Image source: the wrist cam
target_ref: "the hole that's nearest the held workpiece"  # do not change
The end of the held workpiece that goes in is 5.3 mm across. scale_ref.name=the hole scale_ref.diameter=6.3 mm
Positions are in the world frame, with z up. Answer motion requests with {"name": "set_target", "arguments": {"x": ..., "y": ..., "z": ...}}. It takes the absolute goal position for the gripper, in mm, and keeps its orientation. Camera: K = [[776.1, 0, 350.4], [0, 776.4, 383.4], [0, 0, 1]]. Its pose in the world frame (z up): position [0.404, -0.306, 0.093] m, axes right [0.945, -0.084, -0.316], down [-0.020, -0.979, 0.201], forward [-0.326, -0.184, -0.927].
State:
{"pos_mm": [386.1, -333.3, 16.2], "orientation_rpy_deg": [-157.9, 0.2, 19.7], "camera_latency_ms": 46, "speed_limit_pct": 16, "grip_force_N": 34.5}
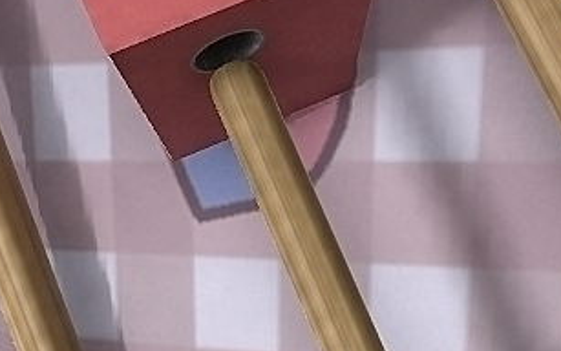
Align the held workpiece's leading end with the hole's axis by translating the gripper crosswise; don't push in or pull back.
{"name": "set_target", "arguments": {"x": 387.6, "y": -332.8, "z": 19.2}}
